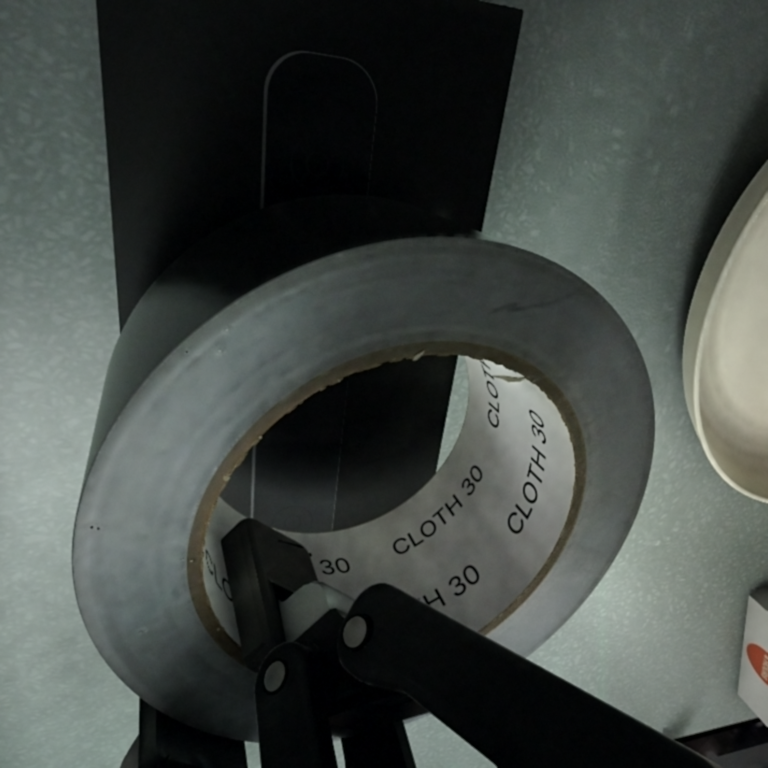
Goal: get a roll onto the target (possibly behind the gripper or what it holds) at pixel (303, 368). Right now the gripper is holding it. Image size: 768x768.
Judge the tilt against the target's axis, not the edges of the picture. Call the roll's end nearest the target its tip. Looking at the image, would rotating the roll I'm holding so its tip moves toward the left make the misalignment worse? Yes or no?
Yes
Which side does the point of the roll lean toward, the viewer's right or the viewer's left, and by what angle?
The viewer's left, 4°
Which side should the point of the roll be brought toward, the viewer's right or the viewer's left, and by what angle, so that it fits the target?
The viewer's right, 4°
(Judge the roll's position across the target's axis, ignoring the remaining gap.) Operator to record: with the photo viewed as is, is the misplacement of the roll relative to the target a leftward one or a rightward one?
Rightward
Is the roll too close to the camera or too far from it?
Too far
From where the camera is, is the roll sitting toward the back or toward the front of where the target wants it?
back
